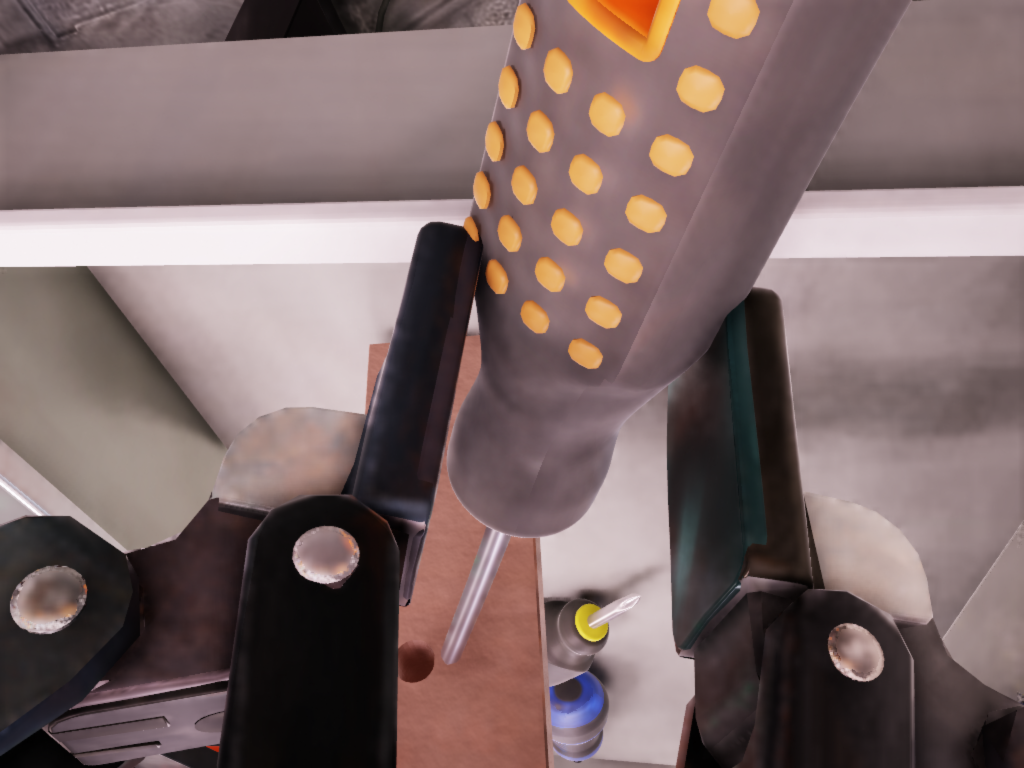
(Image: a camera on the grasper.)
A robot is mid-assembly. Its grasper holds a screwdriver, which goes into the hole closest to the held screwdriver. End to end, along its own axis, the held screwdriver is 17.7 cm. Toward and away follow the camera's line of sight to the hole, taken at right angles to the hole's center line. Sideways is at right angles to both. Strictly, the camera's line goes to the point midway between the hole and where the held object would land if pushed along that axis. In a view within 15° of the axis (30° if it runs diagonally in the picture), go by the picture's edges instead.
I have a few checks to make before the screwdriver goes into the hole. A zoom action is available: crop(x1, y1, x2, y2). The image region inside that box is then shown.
crop(370, 558, 580, 768)
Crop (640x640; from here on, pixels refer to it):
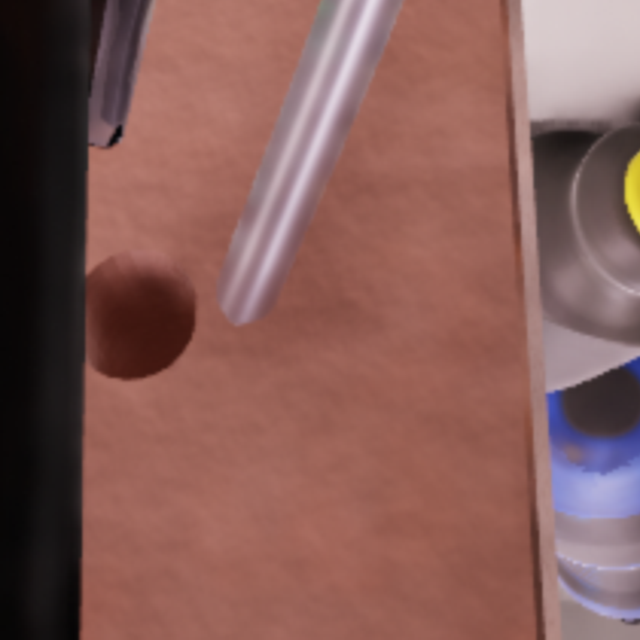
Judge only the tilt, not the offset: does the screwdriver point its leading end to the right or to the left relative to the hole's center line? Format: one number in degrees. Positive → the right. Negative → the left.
-17
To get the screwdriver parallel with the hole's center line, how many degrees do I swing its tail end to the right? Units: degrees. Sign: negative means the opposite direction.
-17
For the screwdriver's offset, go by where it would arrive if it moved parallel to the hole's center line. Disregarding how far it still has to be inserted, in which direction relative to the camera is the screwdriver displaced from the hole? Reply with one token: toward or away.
toward
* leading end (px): [237, 314]
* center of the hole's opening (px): [134, 313]
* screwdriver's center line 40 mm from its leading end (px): [338, 51]
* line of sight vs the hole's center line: 21°
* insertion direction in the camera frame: [0.08, 0.57, 0.82]
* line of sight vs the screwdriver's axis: 23°
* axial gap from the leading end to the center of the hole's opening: 10 mm
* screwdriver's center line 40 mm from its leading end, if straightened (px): [138, 93]
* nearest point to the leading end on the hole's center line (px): [110, 269]
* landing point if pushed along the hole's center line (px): [256, 357]
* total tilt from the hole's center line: 17°
